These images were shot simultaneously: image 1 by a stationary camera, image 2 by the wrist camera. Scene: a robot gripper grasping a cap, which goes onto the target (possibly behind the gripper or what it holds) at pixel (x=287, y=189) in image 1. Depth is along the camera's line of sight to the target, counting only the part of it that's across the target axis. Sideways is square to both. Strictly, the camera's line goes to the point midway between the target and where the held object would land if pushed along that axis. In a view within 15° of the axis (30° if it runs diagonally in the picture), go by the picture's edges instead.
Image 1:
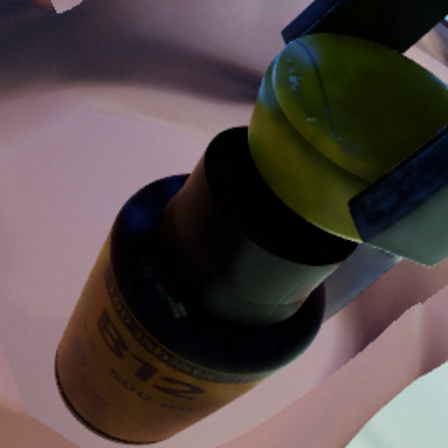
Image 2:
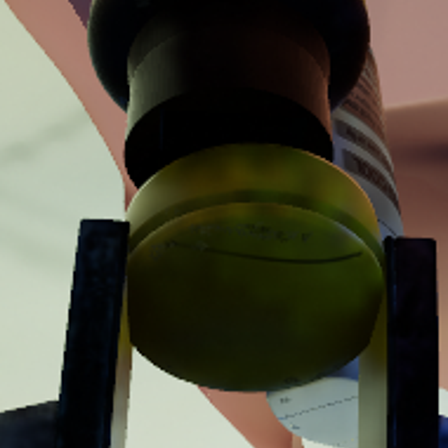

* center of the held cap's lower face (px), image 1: (352, 155)
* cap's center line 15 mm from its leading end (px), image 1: (388, 93)
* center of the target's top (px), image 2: (228, 161)
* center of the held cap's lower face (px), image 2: (250, 245)
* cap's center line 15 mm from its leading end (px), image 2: (251, 319)
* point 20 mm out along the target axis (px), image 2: (228, 274)
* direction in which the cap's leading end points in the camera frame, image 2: [0.01, -0.66, 0.75]
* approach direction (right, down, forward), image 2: [0.01, -0.80, 0.60]
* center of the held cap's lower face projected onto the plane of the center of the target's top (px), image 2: (249, 205)
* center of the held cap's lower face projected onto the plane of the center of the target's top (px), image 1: (329, 183)
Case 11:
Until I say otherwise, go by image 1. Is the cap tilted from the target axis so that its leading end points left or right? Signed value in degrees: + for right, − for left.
8
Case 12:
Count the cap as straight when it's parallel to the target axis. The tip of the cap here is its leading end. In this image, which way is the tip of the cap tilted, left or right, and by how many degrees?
Right, 8 degrees
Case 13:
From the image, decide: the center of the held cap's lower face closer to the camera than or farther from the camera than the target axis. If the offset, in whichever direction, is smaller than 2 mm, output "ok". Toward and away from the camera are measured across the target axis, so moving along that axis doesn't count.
farther
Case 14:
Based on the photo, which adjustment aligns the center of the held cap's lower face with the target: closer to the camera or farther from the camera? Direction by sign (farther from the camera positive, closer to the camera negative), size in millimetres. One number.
-10.3
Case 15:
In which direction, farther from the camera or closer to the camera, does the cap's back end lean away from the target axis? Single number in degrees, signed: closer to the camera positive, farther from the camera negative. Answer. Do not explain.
9
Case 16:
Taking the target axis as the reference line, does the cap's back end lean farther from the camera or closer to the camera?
closer
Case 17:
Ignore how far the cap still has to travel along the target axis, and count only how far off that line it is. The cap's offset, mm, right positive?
5.1 mm
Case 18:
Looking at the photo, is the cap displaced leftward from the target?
No
